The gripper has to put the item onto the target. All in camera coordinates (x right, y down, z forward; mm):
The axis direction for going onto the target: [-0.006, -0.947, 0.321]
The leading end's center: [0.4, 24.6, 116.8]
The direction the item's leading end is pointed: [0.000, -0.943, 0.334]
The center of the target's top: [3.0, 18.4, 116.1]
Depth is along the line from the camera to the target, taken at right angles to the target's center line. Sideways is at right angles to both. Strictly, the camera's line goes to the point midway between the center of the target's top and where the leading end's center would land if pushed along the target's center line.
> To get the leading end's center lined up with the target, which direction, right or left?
Right
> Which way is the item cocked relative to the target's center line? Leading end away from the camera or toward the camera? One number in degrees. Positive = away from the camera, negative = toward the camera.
1
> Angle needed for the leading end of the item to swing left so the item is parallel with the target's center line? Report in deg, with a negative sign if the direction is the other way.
0
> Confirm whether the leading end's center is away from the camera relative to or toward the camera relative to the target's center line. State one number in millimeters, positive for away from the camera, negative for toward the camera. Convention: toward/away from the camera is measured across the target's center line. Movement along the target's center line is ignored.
2.5
